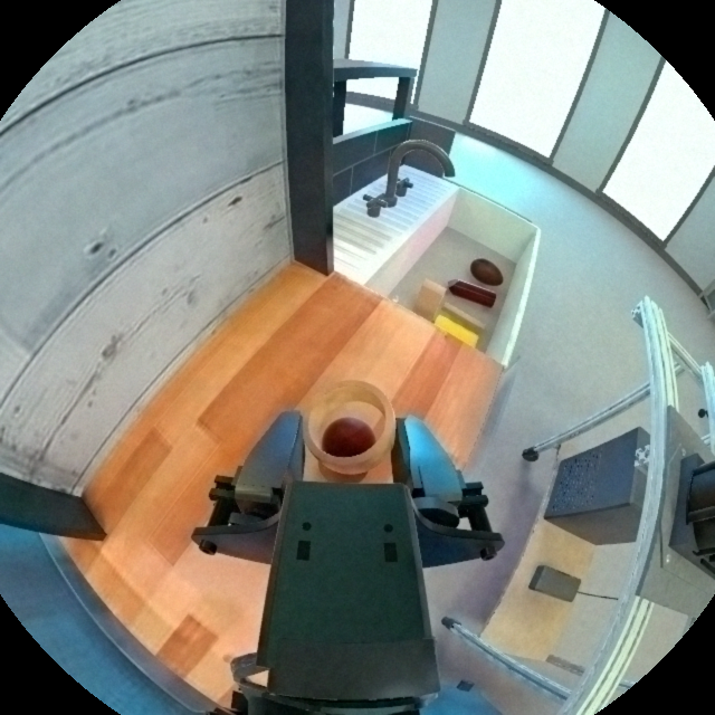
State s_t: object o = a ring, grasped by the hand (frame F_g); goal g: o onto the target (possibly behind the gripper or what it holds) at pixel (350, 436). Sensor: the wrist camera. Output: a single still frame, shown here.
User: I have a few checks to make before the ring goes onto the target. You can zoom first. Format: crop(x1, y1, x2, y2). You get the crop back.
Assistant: crop(290, 360, 410, 480)
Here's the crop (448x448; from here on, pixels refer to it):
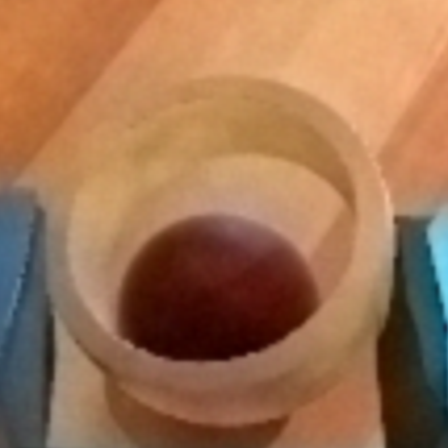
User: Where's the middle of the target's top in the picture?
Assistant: (226, 285)
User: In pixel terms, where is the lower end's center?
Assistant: (234, 271)
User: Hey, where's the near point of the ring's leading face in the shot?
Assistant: (189, 422)
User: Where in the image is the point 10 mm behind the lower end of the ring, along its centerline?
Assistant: (218, 241)
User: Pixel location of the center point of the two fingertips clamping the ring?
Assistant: (221, 255)
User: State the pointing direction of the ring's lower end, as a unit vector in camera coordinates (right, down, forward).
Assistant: [0.18, 0.58, 0.79]
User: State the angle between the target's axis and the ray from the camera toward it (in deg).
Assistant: 15
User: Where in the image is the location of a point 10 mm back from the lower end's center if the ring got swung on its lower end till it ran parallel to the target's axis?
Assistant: (240, 249)
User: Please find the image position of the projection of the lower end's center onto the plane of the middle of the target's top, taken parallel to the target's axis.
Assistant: (229, 290)
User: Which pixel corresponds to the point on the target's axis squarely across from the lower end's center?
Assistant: (232, 266)
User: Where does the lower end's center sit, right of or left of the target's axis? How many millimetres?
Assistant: 0 mm
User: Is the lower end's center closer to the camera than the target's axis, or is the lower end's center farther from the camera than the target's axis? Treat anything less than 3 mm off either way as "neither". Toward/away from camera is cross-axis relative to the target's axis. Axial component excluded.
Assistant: neither
